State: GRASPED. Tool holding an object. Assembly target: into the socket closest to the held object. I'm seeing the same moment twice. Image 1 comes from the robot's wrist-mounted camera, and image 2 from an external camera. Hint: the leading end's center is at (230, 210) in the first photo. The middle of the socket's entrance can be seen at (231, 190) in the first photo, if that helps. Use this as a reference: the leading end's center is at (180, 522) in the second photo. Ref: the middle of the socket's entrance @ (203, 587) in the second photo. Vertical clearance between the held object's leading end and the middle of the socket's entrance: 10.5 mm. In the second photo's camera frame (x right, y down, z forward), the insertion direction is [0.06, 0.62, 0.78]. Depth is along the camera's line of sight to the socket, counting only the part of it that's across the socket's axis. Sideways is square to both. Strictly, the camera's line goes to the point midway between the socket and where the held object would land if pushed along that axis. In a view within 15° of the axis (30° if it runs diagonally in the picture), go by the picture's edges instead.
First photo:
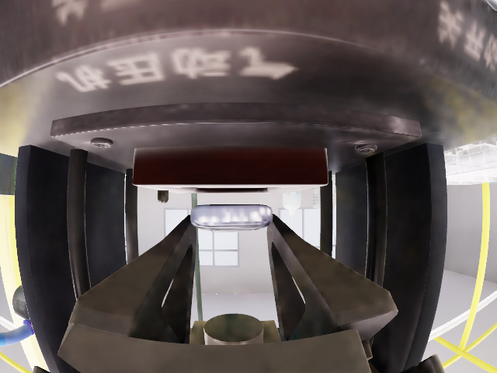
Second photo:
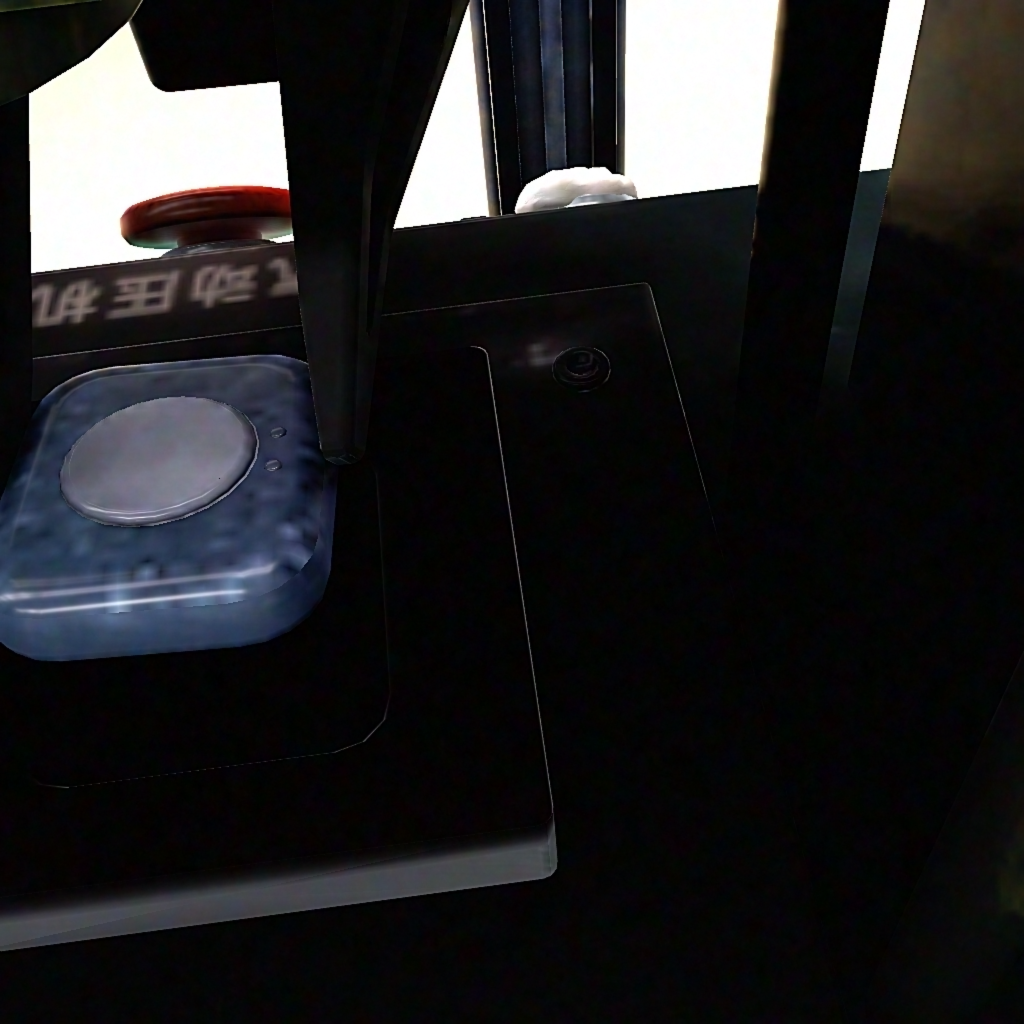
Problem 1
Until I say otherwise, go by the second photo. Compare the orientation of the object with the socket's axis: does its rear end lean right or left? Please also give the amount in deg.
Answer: 4° right

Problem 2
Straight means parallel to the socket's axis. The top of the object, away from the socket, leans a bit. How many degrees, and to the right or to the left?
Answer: 4° to the right

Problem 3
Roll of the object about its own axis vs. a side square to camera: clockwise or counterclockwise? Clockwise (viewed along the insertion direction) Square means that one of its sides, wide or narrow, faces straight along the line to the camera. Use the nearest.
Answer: Clockwise

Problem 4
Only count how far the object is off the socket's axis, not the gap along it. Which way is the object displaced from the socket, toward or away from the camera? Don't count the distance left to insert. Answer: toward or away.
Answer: away

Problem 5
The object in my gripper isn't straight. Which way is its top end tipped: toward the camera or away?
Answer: Away from the camera.
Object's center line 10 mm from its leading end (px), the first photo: (230, 228)
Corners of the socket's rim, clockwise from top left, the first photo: (175, 187), (285, 187), (268, 192), (196, 192)
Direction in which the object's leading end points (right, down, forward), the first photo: [-0.02, -0.97, 0.22]
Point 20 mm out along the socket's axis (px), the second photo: (160, 487)
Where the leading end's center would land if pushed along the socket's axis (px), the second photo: (202, 573)
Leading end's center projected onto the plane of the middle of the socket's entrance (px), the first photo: (230, 190)
